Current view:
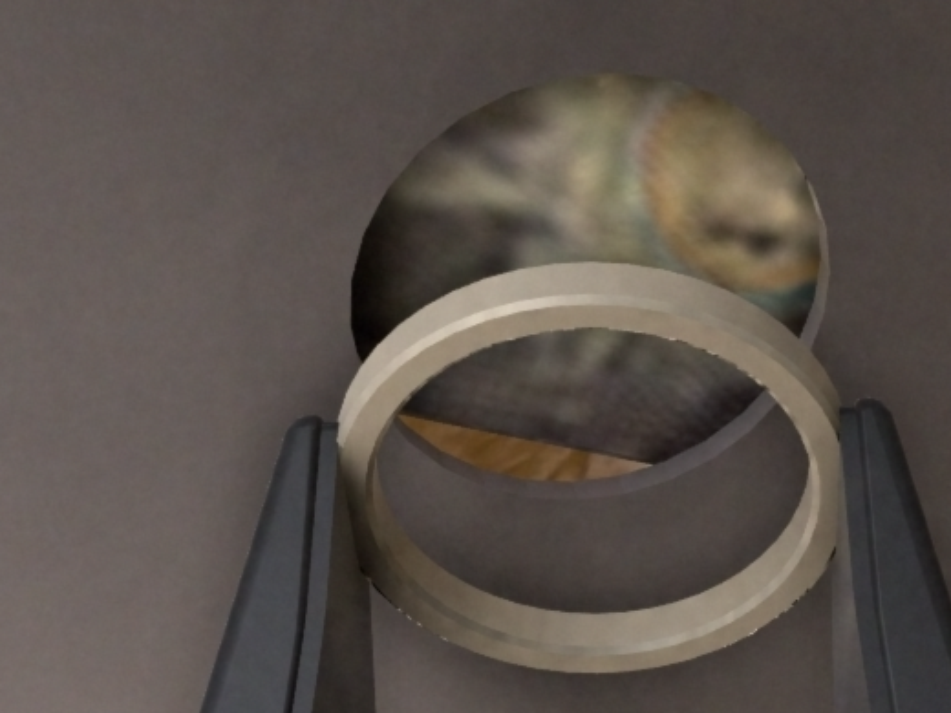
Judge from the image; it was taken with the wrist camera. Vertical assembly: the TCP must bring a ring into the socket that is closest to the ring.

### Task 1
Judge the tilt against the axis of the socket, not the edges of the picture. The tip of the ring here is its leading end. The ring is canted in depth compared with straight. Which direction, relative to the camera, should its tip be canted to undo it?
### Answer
Away from the camera

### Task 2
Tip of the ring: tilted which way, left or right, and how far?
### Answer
13° to the right

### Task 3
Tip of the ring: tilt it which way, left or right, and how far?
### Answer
13° to the left

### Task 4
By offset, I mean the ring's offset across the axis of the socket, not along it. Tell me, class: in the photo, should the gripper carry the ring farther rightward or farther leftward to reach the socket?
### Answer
It should carry it farther rightward.

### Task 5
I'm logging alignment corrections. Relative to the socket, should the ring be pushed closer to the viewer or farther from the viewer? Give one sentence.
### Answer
It should be pushed closer to the viewer.

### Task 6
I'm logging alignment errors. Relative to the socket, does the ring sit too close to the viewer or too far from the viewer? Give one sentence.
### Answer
It sits too far from the viewer.
